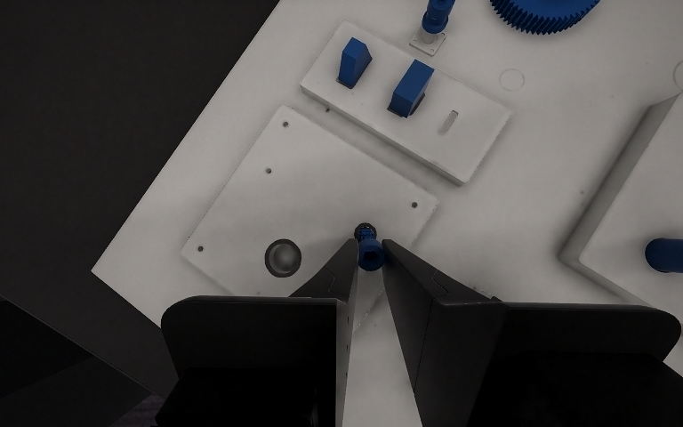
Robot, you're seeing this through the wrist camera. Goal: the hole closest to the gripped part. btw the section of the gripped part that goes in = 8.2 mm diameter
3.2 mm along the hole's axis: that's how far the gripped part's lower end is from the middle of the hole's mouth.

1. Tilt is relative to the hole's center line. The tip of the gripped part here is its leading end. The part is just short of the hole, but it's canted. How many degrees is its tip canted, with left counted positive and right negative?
+3°

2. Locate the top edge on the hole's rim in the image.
[365, 226]

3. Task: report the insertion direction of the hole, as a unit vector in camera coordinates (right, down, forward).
[0.08, 0.09, 0.99]

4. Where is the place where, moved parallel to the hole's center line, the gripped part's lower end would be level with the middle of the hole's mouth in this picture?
[365, 234]

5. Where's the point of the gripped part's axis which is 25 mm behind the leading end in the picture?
[370, 254]

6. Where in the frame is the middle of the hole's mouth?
[365, 234]

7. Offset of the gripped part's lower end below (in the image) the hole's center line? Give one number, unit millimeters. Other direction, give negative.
0

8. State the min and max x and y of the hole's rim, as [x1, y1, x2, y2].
[357, 226, 373, 242]

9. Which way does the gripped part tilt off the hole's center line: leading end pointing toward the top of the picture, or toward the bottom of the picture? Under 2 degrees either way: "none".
up

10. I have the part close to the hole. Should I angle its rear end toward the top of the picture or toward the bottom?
Top

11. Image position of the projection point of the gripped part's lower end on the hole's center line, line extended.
[365, 234]

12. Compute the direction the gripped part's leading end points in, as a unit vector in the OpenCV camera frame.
[0.02, -0.27, 0.96]

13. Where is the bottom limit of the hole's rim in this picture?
[365, 242]

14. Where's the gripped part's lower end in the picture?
[365, 234]
